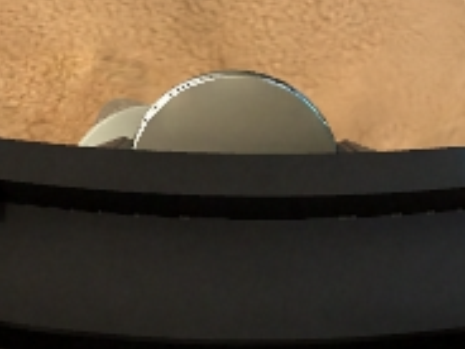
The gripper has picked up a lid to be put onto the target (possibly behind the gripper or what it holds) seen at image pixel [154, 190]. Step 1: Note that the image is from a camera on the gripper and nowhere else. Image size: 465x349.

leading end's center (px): [233, 171]
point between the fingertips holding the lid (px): [228, 157]
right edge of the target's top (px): [246, 192]
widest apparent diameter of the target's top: 182 px
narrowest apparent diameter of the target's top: 171 px
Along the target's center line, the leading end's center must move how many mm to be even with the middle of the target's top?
Unclear from nearly end-on: probably 0 to 14 mm. A side view would help.
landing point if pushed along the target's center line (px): [233, 172]
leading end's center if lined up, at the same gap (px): [152, 189]
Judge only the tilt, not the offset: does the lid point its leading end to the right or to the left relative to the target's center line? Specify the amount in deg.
Hard to tell from this view: somewhere between 5 degrees left and 28 degrees right. I'd look again from closer, or from another side.
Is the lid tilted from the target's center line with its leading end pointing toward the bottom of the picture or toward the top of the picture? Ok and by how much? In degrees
Can't tell exactly from this view: probably between 22 degrees up and 10 degrees down. A closer look or another angle would help.
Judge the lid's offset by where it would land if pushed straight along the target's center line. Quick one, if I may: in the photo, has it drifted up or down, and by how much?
Up, 4.4 mm
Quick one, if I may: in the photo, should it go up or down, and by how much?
Down, 4.4 mm
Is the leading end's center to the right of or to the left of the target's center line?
right
